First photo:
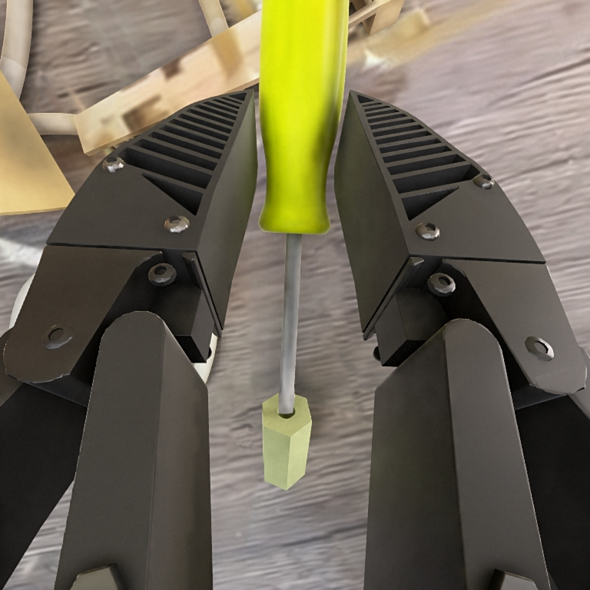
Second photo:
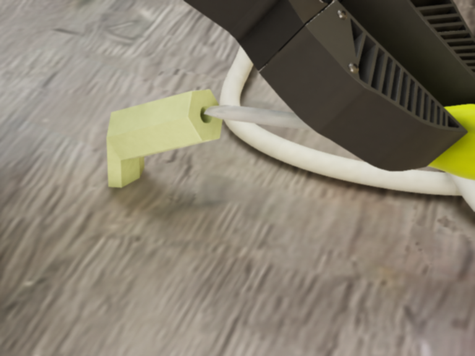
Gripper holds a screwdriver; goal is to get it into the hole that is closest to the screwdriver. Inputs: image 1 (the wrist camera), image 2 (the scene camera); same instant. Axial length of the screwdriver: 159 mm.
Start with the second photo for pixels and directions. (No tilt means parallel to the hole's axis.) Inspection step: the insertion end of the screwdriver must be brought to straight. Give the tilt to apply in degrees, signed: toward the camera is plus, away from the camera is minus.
-5°
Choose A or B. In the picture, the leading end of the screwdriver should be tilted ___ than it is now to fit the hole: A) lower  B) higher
A
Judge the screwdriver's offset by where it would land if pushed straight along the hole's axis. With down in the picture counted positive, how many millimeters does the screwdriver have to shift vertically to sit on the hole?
1.6 mm
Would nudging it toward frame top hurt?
Yes
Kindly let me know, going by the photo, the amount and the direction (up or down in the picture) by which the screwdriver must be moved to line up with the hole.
Down, 1.6 mm
